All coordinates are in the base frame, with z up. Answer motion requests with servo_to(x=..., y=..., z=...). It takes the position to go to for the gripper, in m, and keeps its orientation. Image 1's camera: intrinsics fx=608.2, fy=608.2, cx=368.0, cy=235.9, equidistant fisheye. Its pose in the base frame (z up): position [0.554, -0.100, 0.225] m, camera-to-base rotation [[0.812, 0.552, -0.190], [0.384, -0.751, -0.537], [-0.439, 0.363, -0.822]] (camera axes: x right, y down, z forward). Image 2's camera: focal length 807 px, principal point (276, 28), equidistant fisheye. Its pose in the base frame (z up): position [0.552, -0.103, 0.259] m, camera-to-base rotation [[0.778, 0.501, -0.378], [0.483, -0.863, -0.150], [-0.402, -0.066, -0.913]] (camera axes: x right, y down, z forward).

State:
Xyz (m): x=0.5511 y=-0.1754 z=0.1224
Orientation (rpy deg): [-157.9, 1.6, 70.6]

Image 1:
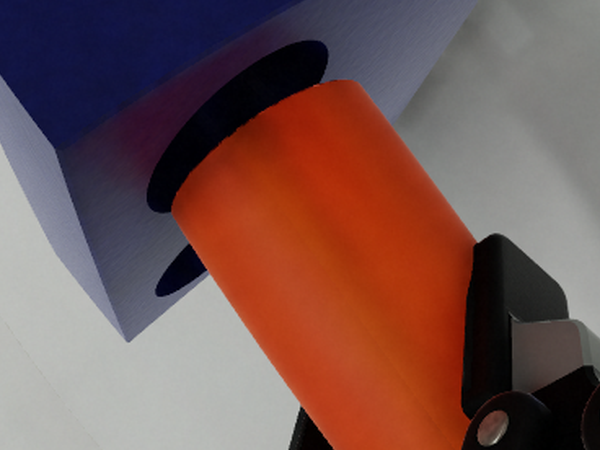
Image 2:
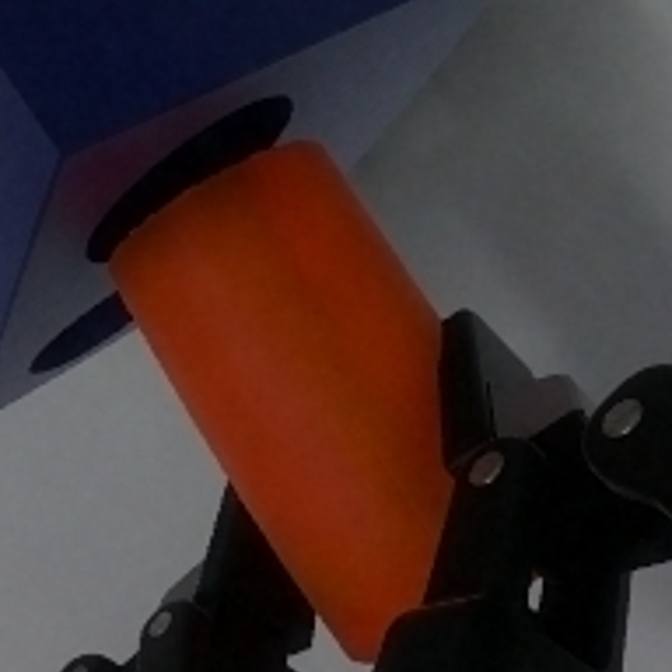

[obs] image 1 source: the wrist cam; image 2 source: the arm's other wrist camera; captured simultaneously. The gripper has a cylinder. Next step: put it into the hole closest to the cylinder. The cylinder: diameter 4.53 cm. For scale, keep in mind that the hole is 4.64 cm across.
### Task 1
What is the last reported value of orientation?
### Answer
[-157.9, 1.6, 70.6]

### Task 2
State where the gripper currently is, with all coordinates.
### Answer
x=0.5511 y=-0.1754 z=0.1224

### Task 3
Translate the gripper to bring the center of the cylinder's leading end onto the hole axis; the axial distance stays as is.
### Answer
servo_to(x=0.5514, y=-0.1741, z=0.1257)
